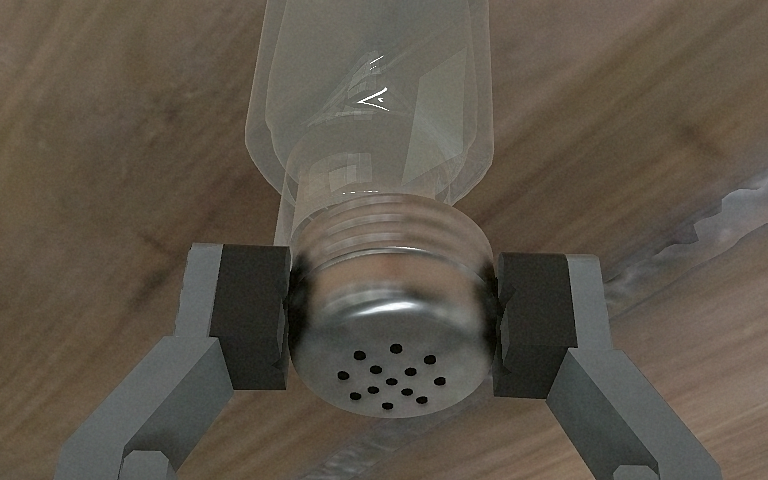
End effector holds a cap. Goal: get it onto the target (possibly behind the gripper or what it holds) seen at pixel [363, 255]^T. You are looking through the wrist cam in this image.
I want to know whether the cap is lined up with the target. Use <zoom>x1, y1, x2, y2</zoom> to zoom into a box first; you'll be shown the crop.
<zoom>220, 60, 640, 480</zoom>
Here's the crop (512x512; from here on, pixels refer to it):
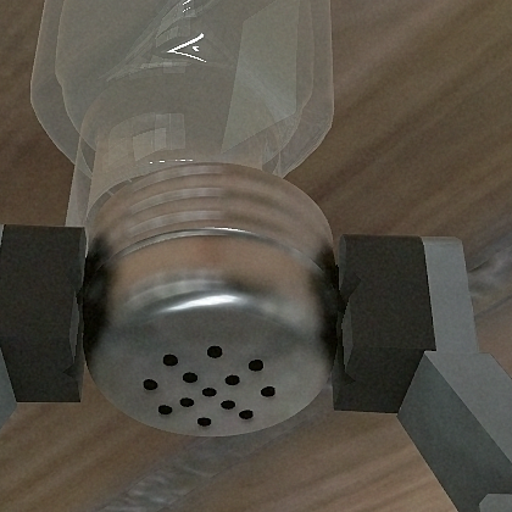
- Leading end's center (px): [210, 252]
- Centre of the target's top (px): [174, 238]
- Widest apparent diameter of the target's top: 216 px
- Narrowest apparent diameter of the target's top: 149 px
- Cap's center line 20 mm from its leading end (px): [209, 375]
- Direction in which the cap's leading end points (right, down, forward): [0.01, -0.71, 0.70]
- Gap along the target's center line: 4.6 mm
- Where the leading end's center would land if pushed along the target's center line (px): [211, 228]
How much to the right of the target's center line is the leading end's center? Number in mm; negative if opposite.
5.0
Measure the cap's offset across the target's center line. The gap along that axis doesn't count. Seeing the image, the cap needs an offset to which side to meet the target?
The left
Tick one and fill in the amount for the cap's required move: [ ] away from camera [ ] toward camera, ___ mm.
Away from camera, 2.4 mm
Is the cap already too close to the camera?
Yes
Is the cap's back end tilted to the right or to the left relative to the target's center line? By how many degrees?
Right, 1°
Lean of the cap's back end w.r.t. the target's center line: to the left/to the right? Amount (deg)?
Right, 1°
